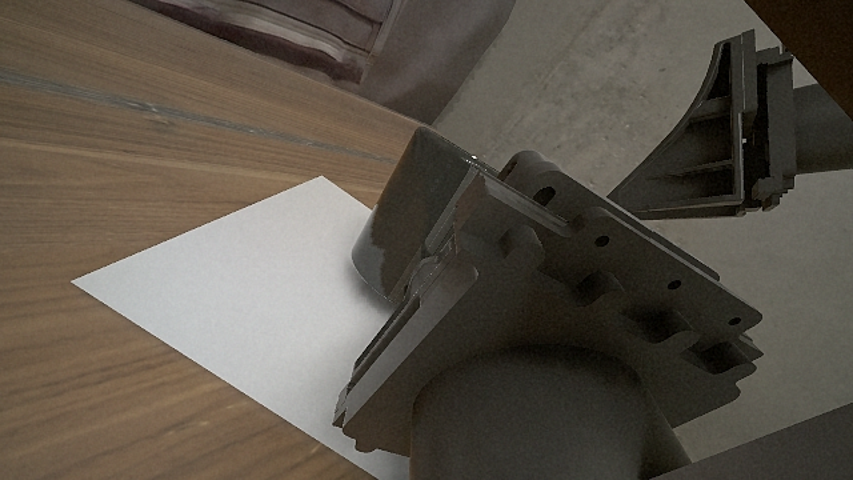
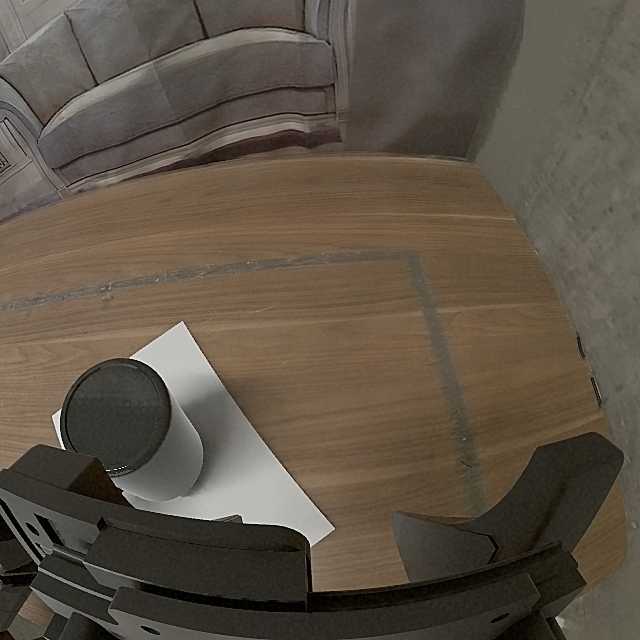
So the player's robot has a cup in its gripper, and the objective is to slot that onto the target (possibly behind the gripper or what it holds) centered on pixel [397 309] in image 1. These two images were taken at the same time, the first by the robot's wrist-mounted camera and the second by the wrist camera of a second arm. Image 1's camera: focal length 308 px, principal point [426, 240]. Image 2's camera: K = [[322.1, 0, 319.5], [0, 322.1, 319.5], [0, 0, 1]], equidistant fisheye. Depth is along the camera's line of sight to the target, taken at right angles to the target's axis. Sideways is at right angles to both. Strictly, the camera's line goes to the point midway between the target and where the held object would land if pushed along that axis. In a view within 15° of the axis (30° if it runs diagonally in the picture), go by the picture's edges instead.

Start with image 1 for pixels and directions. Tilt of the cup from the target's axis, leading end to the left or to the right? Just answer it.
right
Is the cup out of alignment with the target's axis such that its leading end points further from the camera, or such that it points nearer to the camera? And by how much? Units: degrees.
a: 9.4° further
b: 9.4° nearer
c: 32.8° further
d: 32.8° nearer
b
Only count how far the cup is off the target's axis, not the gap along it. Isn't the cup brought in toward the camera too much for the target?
No
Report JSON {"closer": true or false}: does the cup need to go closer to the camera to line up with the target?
{"closer": true}
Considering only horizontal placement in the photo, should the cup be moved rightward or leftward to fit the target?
It should be moved rightward.
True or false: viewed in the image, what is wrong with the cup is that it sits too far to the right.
False
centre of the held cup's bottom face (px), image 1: [404, 275]
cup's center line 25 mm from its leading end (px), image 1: [419, 250]
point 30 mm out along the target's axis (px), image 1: [417, 285]
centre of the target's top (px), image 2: [161, 474]
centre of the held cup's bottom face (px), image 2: [158, 455]
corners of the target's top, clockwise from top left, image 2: [51, 416], [182, 320], [335, 528], [162, 633]
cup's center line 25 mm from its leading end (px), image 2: [148, 447]
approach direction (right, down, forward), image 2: [-0.01, 0.50, 0.86]
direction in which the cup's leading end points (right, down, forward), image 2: [-0.10, 0.63, 0.77]
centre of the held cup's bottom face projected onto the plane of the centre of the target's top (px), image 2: [166, 457]
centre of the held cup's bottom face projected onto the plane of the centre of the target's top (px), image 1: [392, 291]
